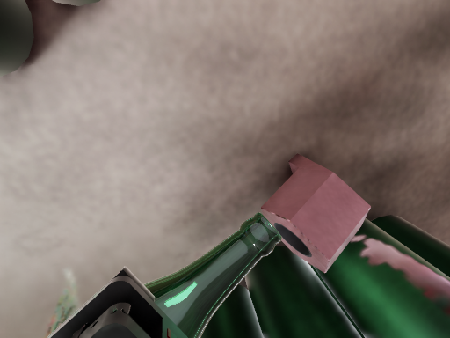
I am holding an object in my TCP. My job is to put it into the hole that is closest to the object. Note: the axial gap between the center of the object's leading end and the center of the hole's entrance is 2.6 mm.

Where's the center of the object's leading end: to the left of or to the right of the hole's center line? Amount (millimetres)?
17.7 mm left
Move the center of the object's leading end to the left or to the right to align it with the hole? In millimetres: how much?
17.7 mm right
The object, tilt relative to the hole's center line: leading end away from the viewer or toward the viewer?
toward
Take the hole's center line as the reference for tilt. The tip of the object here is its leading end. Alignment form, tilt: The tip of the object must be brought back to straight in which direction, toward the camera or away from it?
The tip must be brought back 9.4° away from the camera.
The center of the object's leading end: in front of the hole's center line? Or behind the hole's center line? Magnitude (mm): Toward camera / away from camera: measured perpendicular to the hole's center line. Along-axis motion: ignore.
Hard to tell from this view: somewhere between 9.0 mm in front and 3.0 mm behind. A closer look or another angle would help.
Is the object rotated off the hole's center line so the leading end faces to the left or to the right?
right
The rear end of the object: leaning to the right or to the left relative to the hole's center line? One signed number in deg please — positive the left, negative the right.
5.7
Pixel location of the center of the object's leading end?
(270, 224)
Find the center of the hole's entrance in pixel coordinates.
(291, 239)
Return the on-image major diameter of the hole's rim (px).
46
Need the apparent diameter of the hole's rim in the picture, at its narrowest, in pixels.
10
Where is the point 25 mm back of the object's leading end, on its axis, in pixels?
(245, 246)
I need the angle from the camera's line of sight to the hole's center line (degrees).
75.7
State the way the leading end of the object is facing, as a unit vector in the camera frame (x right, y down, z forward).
[0.76, -0.65, 0.07]
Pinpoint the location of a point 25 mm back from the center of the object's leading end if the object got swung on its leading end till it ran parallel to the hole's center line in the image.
(247, 249)
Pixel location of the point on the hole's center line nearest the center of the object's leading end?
(289, 242)
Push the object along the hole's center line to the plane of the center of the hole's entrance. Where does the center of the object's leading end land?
(272, 222)
